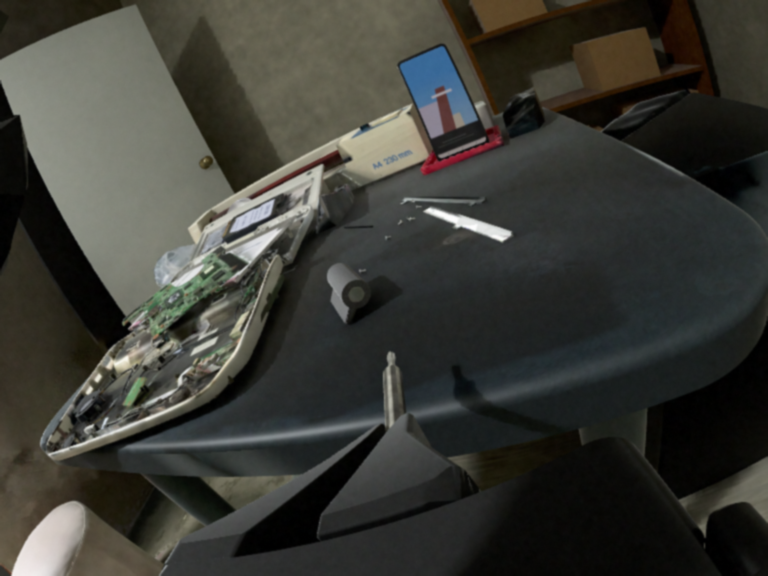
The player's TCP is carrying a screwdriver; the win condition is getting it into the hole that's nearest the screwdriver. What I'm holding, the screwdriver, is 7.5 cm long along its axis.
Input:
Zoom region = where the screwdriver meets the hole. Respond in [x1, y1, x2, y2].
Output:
[300, 260, 450, 410]
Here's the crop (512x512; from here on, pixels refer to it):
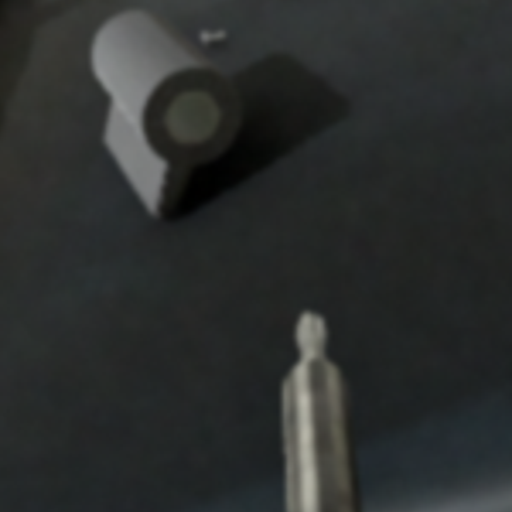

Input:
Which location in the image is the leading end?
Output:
(309,316)

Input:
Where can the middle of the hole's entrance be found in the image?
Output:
(192,117)

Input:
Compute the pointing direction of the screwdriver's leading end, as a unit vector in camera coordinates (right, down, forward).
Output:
[-0.03, -0.38, 0.93]

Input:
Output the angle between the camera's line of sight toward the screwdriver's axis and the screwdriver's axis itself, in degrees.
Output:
31.6°

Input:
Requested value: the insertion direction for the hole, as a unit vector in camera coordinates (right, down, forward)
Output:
[-0.32, -0.28, 0.91]

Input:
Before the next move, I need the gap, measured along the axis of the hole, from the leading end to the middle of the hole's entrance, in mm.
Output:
88 mm

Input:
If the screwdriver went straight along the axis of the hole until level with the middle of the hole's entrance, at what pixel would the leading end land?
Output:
(143,106)

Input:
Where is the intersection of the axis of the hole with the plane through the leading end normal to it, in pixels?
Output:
(379,326)

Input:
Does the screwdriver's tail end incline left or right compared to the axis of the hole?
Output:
left

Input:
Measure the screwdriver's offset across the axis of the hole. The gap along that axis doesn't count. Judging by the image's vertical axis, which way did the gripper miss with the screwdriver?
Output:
Up

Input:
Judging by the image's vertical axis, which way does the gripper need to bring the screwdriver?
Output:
Down

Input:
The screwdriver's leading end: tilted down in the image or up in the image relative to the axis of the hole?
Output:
up

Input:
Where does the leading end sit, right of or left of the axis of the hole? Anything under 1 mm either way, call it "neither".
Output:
left

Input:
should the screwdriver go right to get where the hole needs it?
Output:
yes

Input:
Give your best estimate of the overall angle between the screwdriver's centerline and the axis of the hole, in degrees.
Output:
17.9°
